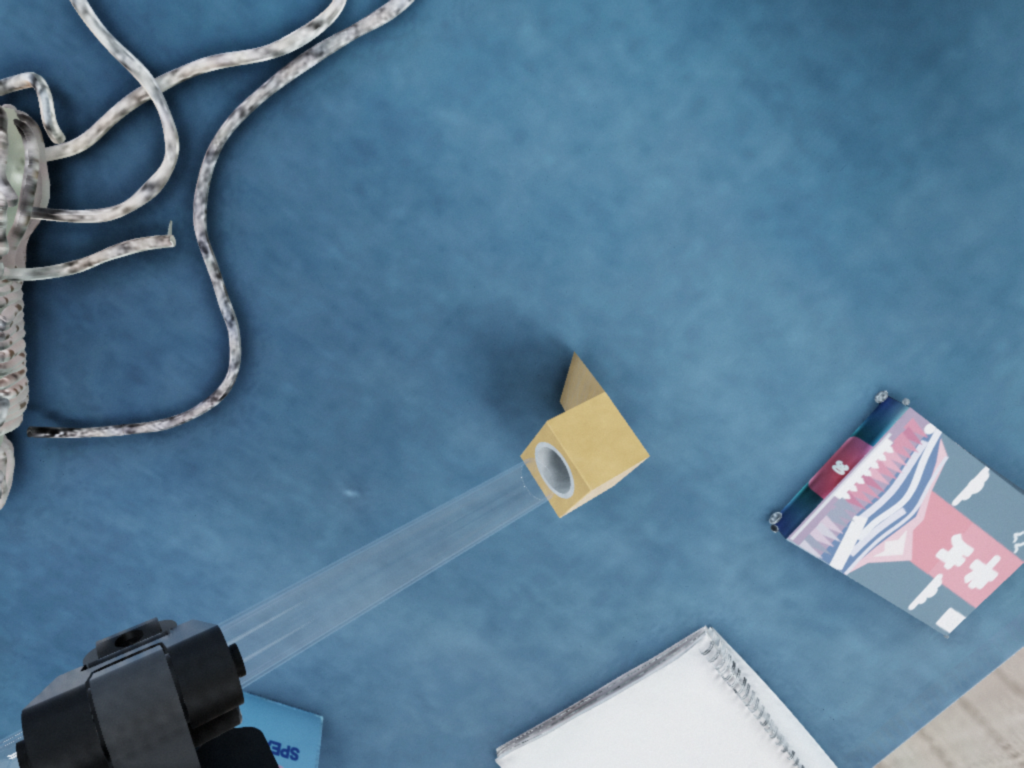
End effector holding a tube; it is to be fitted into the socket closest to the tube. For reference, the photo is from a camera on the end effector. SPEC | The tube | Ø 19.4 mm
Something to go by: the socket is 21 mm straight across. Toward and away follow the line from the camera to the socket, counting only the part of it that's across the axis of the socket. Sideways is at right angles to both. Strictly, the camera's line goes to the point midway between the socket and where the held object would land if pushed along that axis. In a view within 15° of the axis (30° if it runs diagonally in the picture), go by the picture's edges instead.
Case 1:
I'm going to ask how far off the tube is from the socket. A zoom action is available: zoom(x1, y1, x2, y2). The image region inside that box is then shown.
zoom(370, 340, 620, 590)
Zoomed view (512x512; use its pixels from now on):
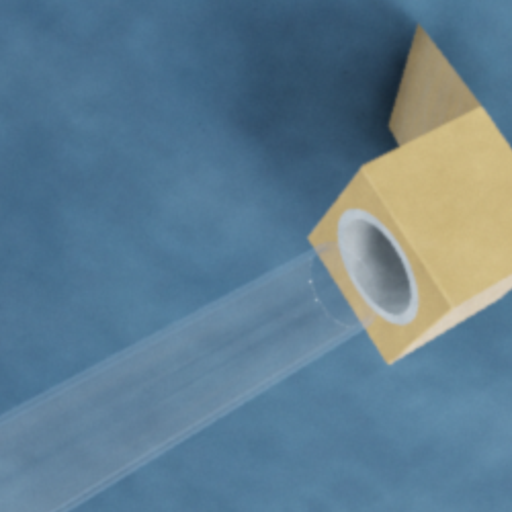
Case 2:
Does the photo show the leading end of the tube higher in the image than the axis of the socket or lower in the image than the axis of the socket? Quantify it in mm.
lower, 0.1 mm
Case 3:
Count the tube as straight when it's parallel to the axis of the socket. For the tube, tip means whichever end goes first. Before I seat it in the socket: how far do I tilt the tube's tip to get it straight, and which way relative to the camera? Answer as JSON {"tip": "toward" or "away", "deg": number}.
{"tip": "toward", "deg": 13.8}
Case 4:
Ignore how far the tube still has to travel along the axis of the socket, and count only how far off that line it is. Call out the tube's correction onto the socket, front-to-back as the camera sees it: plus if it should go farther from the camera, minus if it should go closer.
-11.1 mm
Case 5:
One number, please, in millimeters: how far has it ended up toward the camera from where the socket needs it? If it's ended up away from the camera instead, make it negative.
-11.1 mm
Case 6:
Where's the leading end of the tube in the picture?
[343, 285]
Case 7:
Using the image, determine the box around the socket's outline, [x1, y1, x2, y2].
[344, 219, 410, 314]
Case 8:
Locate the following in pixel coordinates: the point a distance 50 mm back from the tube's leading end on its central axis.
[159, 391]
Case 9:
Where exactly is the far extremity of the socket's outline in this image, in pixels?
[355, 278]
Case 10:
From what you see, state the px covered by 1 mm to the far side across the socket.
2.3
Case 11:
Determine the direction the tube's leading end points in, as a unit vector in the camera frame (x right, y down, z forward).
[0.69, -0.28, 0.66]
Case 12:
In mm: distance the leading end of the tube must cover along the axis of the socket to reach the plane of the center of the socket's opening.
3.0 mm
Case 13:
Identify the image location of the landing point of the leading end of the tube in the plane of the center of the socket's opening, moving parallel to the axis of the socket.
[355, 279]
